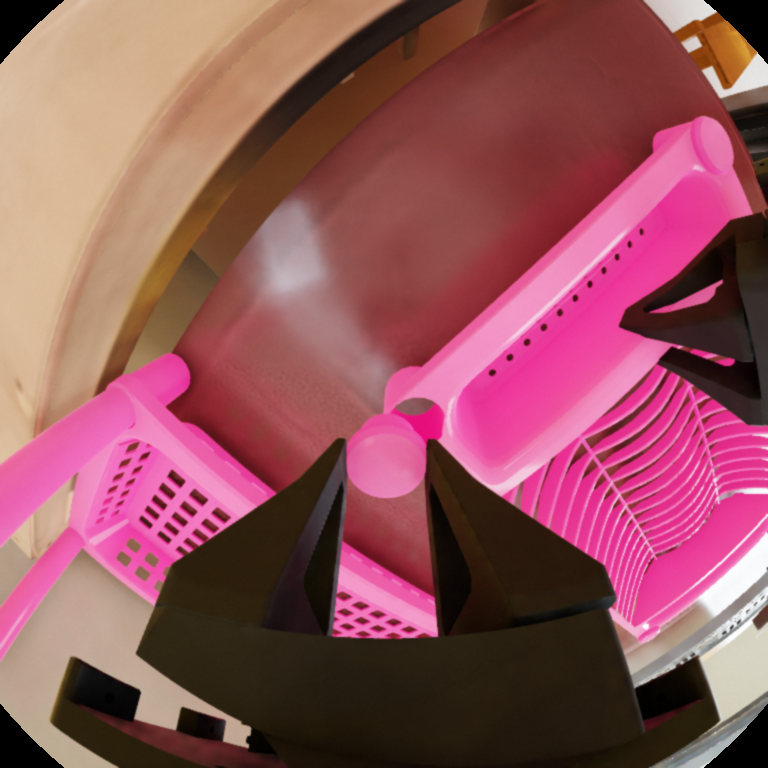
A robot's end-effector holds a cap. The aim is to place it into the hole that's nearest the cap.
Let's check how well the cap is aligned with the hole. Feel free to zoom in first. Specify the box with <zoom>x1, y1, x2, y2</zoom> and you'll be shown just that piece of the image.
<zoom>220, 330, 430, 540</zoom>
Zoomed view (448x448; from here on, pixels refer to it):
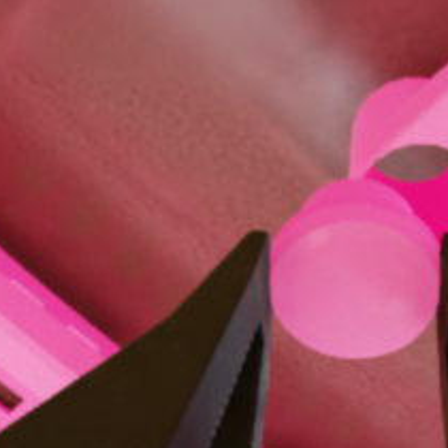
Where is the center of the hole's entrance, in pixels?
[420, 201]
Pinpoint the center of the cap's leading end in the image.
[356, 232]
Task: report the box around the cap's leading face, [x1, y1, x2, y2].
[296, 178, 416, 281]
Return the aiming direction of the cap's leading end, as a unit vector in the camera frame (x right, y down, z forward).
[0.02, -0.36, 0.93]
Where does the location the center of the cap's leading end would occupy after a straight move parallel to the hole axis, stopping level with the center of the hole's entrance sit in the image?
[357, 213]
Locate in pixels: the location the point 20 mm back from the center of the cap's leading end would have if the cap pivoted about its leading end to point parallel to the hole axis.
[353, 295]
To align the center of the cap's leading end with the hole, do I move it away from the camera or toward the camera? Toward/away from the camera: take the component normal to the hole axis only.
Toward
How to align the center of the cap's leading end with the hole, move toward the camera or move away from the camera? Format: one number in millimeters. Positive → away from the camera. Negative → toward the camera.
-2.3
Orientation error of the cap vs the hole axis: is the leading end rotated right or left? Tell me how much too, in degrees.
Left, 1°
